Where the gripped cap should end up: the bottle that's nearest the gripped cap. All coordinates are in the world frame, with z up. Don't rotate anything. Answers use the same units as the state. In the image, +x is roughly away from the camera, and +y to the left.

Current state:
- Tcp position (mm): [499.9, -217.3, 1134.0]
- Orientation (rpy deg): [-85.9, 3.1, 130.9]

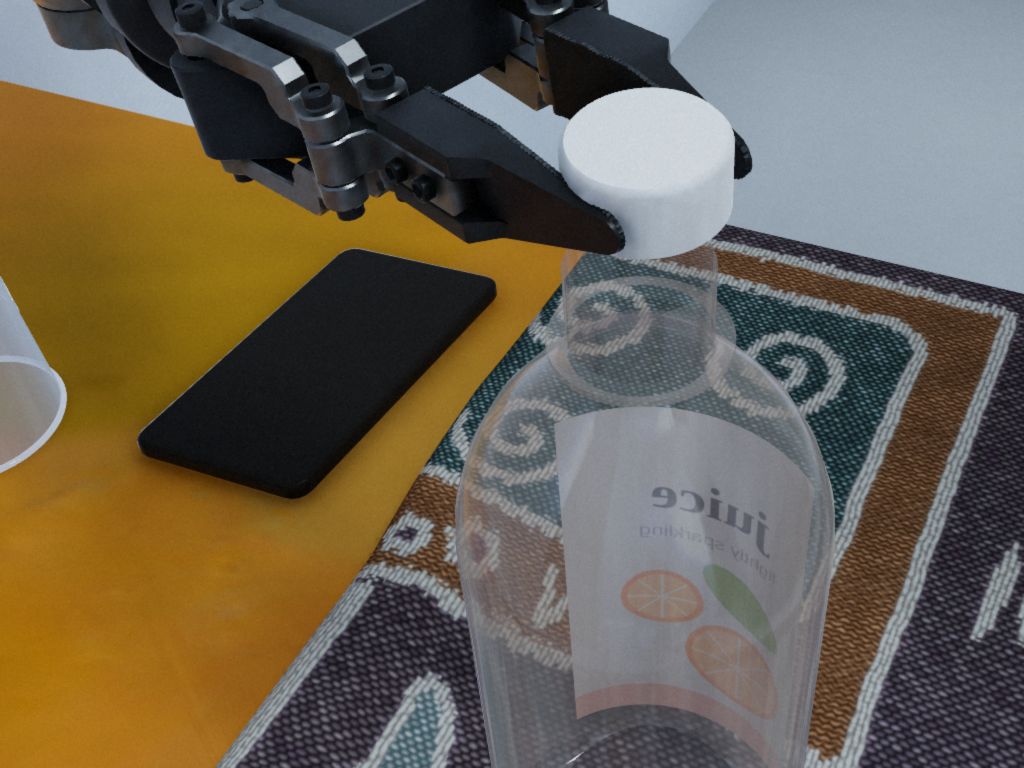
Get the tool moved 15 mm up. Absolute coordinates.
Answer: [499.9, -217.3, 1149.0]
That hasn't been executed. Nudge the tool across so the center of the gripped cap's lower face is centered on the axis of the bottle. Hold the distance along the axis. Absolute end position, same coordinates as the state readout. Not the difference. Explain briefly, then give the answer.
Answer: Now at [499.9, -217.3, 1134.0]
Move by [-14.6, 2.1, 0.0]
x: 499.9 - 14.6 = 485.3
y: -217.3 + 2.1 = -215.2
z: 1134.0 + 0.0 = 1134.0
=> [485.3, -215.2, 1134.0]
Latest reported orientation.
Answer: [-85.9, 3.1, 130.9]
